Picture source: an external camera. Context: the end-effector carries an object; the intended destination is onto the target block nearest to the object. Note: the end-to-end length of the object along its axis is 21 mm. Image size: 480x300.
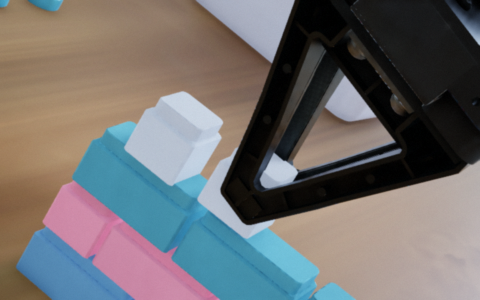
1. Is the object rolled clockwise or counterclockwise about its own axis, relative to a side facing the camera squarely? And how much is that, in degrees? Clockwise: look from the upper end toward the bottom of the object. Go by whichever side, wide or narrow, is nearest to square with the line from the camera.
14 deg clockwise
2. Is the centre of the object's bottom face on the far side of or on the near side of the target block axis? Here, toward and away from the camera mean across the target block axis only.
far side
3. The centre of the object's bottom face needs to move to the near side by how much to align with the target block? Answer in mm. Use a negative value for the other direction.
1.5
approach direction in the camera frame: [-0.48, 0.79, 0.39]
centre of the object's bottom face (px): (234, 212)
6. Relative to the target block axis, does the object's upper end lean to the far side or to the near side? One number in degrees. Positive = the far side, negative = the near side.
-1
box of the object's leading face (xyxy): [195, 186, 272, 240]
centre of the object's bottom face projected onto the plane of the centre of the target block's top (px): (231, 216)
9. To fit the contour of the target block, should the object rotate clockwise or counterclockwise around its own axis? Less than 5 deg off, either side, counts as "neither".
neither
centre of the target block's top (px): (264, 240)
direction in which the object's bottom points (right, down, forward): [-0.48, 0.78, 0.40]
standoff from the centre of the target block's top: 1.8 mm
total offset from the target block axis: 12.4 mm
